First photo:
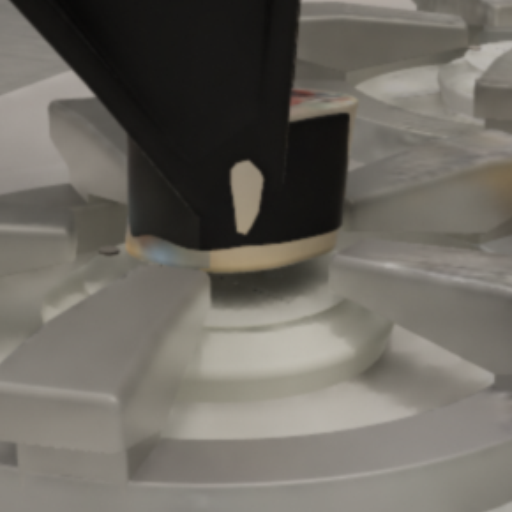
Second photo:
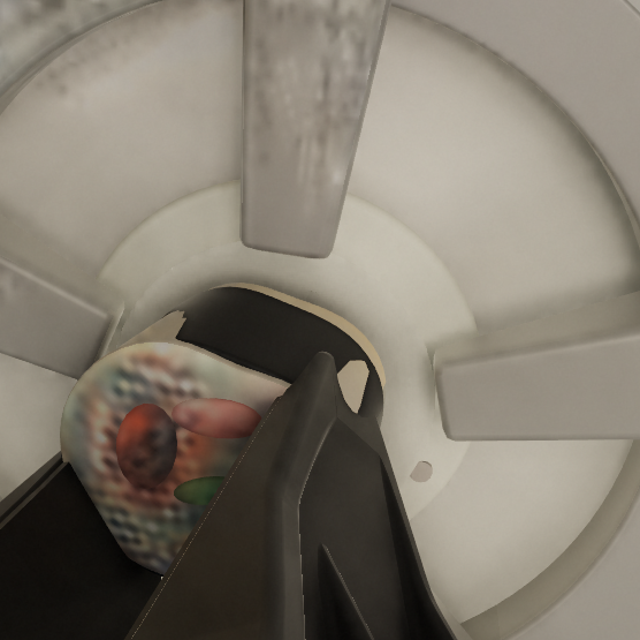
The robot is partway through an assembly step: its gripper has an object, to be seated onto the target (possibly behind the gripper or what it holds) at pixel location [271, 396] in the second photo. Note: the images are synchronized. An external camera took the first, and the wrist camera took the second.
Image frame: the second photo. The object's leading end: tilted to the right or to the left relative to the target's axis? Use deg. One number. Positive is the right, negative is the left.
3

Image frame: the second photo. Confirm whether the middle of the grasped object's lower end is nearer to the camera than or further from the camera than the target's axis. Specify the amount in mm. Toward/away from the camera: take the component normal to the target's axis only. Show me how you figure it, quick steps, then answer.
The second photo: leading end at [268, 394], target at [271, 396]
The first photo: leading end at [232, 251], target at [221, 273]
Let g be the gap along the axis, d the offset away from the second photo's camera, and s the offset to the right in the second photo
s ≈ -0.5 mm
In the second photo it looks -0.1 mm out along the axis: 0.44 g + 0.9 d = -0.1
In the first photo it looks 3.4 mm out along the axis: 0.94 g + 0.25 d - 0.25 s = 3.4
Solving: g = 4.0 mm, d = -2.1 mm
So: Nearer, 2.1 mm

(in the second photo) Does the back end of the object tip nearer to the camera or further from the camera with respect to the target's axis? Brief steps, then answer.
Leading end at [268, 394]
10 mm back along its center line: [249, 436]
If it were straight, that would be at [256, 429]
The difference has a component of 9.3 px further from the camera
At about 7.36 px/mm, that's 9.3 / 7.36 = 1.3 mm
Its back end leans asin(1.3 / 10) = 7° that way, so its leading end points nearer to the camera
So: Further

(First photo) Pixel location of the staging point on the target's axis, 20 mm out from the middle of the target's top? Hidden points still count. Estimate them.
[219, 149]

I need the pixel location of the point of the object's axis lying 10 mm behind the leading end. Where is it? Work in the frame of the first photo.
[228, 187]

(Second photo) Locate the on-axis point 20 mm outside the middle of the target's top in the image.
[248, 468]

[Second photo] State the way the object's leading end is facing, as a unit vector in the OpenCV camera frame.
[0.20, -0.49, 0.85]

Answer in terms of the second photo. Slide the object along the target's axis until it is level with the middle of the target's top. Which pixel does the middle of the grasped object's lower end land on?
[272, 382]

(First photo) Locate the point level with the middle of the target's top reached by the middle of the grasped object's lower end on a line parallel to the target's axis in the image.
[232, 276]

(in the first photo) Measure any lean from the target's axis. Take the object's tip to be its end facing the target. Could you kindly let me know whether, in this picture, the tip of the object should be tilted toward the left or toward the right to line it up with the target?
The tip should be tilted toward the left.

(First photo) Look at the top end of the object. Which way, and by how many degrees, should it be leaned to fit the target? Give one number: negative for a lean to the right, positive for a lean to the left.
-3°
